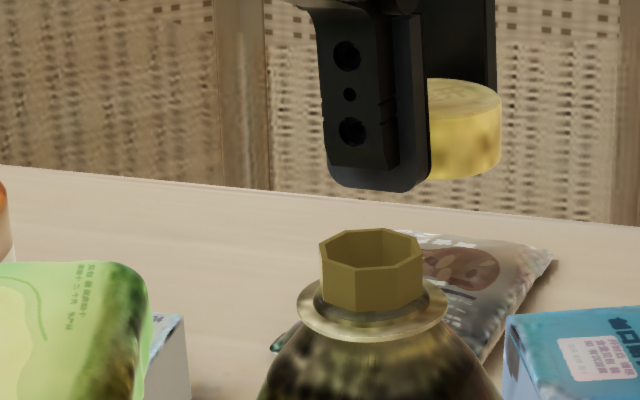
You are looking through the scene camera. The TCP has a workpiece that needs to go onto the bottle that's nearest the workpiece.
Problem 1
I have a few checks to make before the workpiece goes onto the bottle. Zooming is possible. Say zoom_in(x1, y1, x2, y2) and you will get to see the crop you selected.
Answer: zoom_in(280, 40, 640, 400)
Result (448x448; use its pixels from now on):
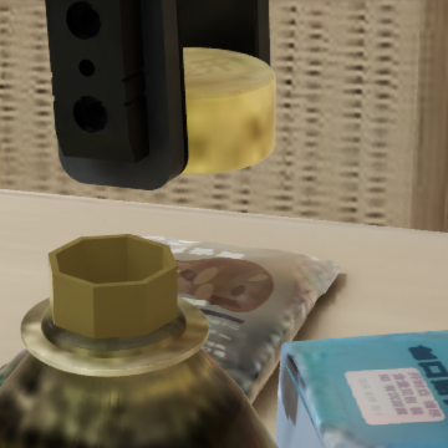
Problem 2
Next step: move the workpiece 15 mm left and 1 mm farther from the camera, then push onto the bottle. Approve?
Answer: Yes. It's already straight, so go ahead.
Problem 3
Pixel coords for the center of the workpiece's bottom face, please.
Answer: x=191, y=146
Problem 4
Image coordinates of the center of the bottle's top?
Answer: x=111, y=259
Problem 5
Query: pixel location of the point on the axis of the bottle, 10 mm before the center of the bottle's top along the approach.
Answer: x=110, y=210
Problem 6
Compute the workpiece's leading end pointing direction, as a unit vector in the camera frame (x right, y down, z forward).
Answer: [0.00, 0.93, 0.37]
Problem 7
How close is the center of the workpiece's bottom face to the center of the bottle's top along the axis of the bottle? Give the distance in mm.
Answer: 23 mm
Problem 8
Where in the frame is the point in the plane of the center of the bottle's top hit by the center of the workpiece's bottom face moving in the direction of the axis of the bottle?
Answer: x=191, y=261
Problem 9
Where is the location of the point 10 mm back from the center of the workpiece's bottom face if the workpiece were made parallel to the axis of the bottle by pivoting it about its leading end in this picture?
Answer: x=191, y=93
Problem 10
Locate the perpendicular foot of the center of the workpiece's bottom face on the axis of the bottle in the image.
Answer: x=109, y=145
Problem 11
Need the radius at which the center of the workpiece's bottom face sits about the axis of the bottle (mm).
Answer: 15
